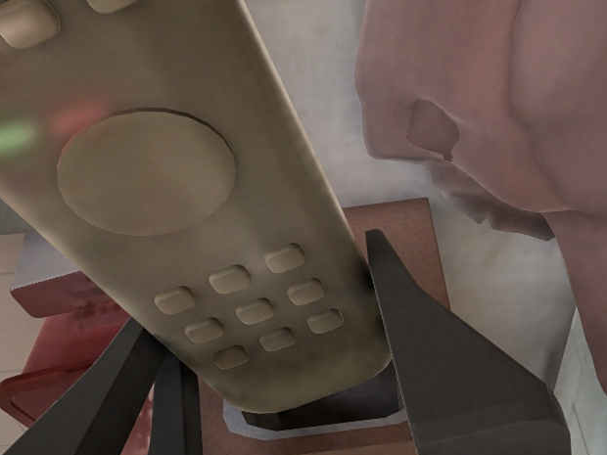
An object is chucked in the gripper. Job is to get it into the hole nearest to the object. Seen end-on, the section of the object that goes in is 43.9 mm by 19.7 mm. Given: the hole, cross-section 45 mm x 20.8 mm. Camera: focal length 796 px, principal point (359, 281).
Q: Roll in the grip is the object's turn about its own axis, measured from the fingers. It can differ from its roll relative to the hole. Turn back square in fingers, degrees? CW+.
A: +5°
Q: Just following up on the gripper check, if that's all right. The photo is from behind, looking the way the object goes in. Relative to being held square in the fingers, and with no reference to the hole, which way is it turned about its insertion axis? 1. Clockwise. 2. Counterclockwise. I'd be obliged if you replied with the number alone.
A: 2
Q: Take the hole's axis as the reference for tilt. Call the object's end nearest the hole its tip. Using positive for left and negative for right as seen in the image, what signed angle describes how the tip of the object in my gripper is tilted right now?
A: -12°
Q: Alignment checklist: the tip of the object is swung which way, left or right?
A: right
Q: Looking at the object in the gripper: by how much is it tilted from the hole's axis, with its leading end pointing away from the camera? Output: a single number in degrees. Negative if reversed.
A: +4
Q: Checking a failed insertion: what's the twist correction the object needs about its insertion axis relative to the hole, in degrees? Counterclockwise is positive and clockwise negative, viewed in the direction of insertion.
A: -8°
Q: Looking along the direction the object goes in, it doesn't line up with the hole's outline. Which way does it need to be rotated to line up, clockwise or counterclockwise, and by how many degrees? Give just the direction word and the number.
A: clockwise 8
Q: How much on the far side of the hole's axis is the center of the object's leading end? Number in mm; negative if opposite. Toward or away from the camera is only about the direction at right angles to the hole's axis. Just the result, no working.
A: -0.1
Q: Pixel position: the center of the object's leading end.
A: (323, 375)
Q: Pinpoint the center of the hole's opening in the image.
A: (328, 388)
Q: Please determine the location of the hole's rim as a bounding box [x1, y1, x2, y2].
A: [241, 347, 416, 430]
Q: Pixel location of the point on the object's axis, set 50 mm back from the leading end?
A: (244, 270)
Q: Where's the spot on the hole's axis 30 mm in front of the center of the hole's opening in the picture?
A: (312, 319)
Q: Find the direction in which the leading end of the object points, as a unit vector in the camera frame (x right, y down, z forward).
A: [0.27, 0.51, 0.82]
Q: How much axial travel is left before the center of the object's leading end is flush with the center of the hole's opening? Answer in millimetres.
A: 6.7 mm
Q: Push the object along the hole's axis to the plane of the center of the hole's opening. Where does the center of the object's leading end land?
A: (326, 389)
